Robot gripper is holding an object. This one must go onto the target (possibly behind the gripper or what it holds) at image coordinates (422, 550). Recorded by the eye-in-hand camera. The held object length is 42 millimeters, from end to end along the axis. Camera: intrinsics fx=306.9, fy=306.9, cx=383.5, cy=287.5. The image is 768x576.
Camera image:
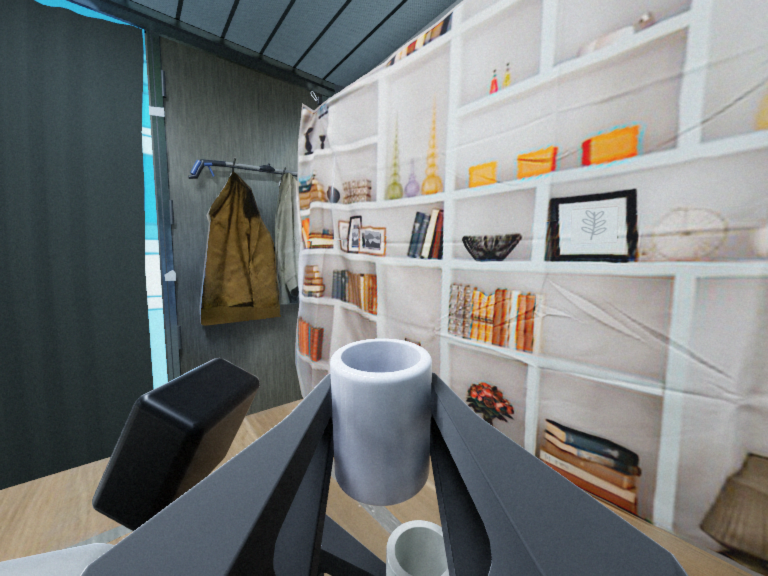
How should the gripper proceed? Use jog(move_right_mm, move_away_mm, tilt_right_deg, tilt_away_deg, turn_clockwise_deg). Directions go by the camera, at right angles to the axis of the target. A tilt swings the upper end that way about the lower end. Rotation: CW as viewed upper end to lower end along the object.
jog(14.3, -1.3, 0, 6, 0)
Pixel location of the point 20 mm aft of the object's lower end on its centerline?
(381, 415)
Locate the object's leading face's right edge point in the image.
(429, 468)
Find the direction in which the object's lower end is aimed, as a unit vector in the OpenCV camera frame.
[0.01, 0.98, 0.18]
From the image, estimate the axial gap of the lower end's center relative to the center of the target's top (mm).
29.9 mm
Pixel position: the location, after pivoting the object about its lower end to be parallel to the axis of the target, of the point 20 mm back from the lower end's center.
(381, 412)
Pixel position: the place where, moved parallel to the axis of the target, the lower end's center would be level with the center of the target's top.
(382, 544)
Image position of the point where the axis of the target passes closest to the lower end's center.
(422, 470)
